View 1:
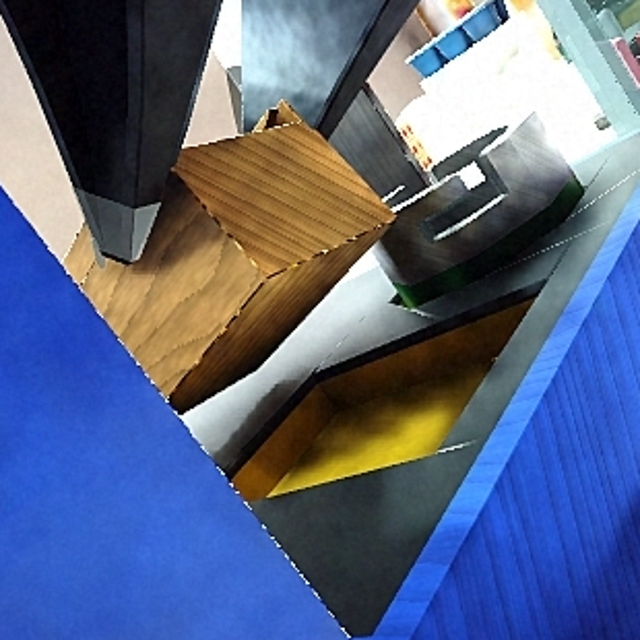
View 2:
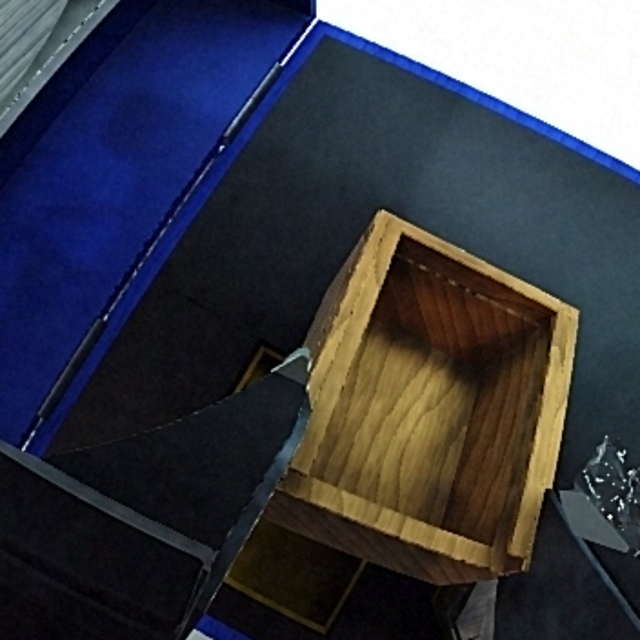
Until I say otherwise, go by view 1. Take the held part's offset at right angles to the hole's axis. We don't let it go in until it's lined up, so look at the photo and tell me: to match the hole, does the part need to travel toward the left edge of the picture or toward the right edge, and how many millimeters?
Toward the right edge, 7 mm
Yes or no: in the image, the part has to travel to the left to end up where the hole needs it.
No
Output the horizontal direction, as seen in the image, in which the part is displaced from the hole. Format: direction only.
left
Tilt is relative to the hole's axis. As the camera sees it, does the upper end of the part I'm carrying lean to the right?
No
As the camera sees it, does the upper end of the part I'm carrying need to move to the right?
Yes
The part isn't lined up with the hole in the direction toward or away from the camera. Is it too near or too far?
Too far
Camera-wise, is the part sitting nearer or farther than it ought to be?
farther
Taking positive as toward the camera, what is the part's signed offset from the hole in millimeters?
-22 mm
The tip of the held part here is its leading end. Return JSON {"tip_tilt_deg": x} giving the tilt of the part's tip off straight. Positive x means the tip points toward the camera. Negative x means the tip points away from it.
{"tip_tilt_deg": 18}
